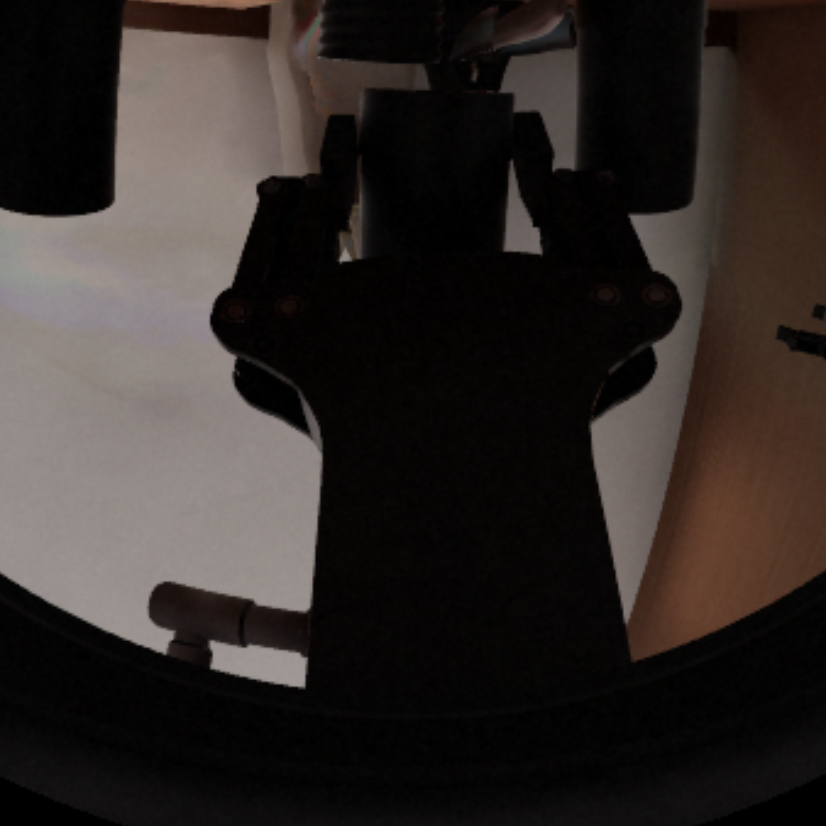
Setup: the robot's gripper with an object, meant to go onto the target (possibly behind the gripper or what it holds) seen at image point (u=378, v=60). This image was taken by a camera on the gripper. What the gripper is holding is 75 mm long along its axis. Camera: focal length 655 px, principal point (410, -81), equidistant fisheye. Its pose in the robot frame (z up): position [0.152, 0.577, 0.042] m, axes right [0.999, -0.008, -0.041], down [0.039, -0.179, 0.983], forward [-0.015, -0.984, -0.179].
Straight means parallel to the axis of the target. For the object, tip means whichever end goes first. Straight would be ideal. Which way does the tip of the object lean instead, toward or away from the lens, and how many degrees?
Away from the lens, 4°
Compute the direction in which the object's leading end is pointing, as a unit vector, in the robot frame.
[0.00, -0.07, -1.00]
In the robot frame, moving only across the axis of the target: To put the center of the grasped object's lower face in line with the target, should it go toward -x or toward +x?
-x
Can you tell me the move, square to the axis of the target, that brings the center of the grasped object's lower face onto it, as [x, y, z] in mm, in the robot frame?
[-17.1, -0.6, 0.0]
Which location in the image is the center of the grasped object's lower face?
(437, 90)
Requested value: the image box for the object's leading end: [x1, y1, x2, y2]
[361, 87, 514, 92]
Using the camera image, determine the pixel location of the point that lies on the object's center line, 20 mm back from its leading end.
(435, 160)
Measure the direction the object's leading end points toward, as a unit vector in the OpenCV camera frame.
[0.04, -0.97, 0.25]
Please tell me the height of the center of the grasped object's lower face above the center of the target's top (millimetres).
8.0 mm
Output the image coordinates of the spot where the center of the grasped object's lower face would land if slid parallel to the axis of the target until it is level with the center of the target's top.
(439, 62)
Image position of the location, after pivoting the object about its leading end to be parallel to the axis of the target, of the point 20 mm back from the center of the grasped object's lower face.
(435, 159)
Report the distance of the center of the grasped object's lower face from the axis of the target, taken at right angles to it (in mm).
17.1 mm
